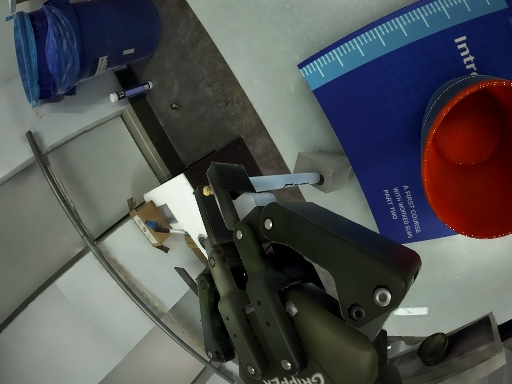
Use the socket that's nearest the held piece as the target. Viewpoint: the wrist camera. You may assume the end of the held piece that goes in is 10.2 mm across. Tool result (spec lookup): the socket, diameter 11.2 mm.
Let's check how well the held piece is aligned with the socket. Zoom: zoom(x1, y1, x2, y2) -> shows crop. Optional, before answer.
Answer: zoom(250, 160, 350, 260)
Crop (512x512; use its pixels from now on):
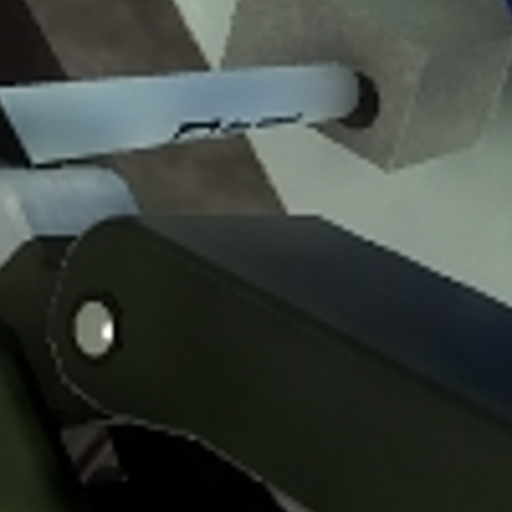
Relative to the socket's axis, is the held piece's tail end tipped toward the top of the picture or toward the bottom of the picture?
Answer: up
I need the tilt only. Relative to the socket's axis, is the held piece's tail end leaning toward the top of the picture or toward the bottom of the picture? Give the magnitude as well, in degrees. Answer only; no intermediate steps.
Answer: up, 2°
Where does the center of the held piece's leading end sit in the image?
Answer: [337, 90]
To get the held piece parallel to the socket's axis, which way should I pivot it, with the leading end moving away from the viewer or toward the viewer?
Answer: toward
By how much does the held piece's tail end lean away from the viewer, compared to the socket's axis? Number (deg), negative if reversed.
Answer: -8
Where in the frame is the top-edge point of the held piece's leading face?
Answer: [332, 63]
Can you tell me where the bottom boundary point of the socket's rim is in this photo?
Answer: [361, 130]
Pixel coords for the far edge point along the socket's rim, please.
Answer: [332, 105]
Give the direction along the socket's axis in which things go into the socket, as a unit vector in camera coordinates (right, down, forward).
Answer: [0.75, -0.16, 0.64]
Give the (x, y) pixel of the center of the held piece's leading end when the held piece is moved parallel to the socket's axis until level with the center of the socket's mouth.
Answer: [340, 89]
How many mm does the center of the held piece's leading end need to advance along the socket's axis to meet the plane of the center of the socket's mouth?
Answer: 1 mm
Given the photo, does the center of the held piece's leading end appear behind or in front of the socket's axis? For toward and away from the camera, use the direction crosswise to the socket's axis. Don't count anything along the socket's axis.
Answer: behind
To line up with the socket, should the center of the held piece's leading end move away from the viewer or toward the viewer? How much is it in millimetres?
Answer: toward, 3 mm
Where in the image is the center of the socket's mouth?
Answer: [355, 100]
